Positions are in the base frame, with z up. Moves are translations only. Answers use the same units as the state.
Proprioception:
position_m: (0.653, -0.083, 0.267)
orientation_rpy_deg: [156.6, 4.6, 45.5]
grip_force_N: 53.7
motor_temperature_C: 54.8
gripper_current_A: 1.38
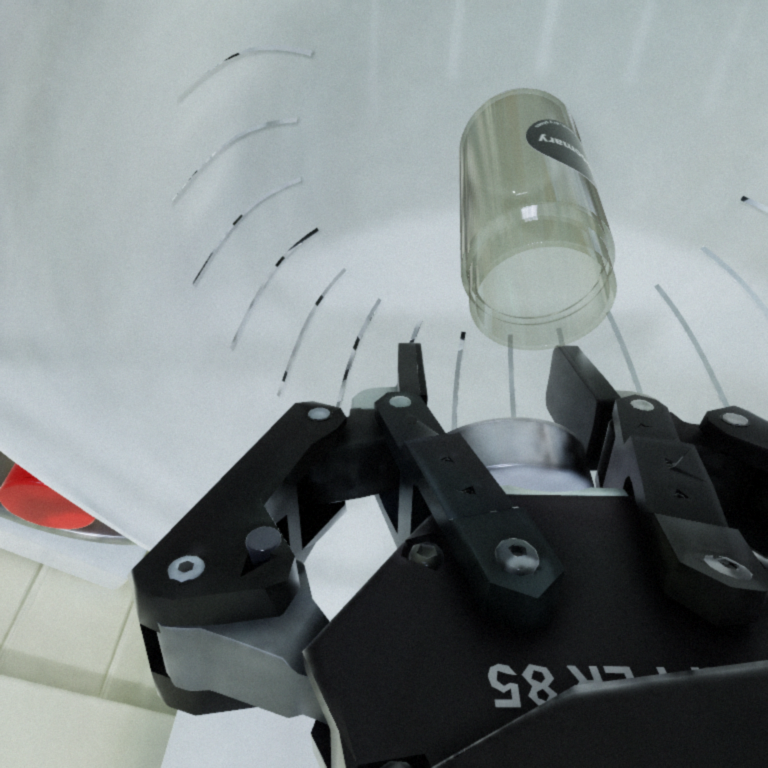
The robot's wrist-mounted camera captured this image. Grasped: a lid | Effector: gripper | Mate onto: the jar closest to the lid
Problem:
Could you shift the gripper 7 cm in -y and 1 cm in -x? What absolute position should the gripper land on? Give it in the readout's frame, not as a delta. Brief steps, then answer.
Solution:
Now at (0.653, -0.083, 0.267)
Move by (-0.010, -0.070, 0.000)
x: 0.653 - 0.010 = 0.643
y: -0.083 - 0.070 = -0.153
z: 0.267 + 0.000 = 0.267
Answer: (0.643, -0.153, 0.267)
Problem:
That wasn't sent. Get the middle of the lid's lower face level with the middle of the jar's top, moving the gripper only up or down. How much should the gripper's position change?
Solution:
(0.000, 0.000, -0.034)
